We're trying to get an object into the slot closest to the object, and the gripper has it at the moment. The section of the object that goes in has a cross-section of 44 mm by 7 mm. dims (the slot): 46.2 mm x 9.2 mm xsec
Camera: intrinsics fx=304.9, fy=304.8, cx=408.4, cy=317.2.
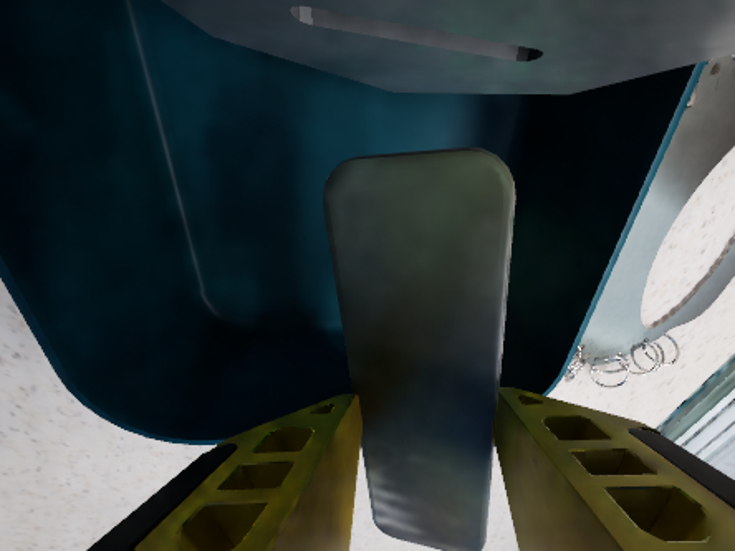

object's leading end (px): (410, 151)
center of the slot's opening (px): (423, 37)
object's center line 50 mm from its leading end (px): (419, 354)
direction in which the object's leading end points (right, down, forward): [-0.05, -0.91, -0.41]
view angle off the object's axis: 86 degrees
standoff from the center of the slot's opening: 18.7 mm
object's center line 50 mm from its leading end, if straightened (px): (392, 345)
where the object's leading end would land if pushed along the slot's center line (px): (422, 36)
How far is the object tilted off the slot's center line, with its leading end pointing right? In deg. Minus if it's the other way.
-9
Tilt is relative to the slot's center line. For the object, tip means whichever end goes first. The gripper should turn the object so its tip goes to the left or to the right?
So the tip goes to the right.
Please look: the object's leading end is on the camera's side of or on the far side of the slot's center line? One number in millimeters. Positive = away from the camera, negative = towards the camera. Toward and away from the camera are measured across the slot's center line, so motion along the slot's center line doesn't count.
-0.3
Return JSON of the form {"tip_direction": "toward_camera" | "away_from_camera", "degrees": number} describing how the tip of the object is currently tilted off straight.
{"tip_direction": "away_from_camera", "degrees": 4}
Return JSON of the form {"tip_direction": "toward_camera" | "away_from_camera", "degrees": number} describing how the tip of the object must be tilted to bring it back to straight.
{"tip_direction": "toward_camera", "degrees": 4}
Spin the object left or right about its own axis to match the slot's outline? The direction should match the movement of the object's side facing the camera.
right
